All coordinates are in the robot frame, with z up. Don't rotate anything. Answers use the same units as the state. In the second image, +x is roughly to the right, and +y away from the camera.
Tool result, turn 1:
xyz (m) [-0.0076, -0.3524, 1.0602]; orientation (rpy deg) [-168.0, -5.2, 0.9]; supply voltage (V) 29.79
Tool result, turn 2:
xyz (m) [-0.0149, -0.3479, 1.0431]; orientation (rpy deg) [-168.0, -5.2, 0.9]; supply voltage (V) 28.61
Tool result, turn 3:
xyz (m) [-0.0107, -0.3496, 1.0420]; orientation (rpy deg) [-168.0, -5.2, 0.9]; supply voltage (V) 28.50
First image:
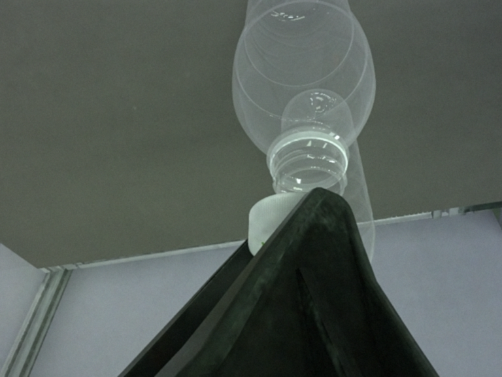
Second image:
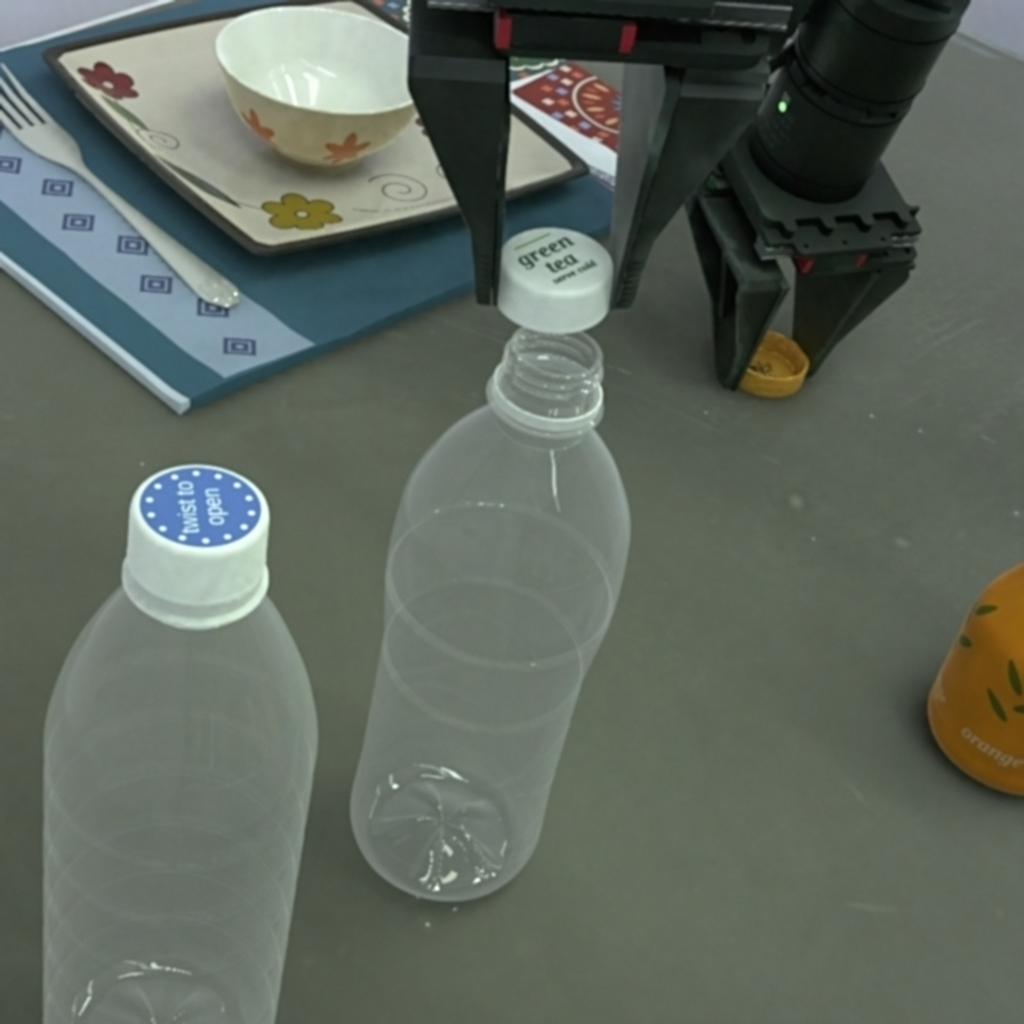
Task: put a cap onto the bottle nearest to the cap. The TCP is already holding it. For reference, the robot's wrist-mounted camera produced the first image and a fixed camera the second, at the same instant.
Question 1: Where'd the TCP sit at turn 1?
[-0.0076, -0.3524, 1.0602]
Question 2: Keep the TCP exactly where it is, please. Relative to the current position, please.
[0.0000, 0.0000, 0.0000]
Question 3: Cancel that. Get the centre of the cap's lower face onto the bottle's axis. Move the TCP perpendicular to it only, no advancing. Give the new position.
[-0.0070, -0.3547, 1.0420]
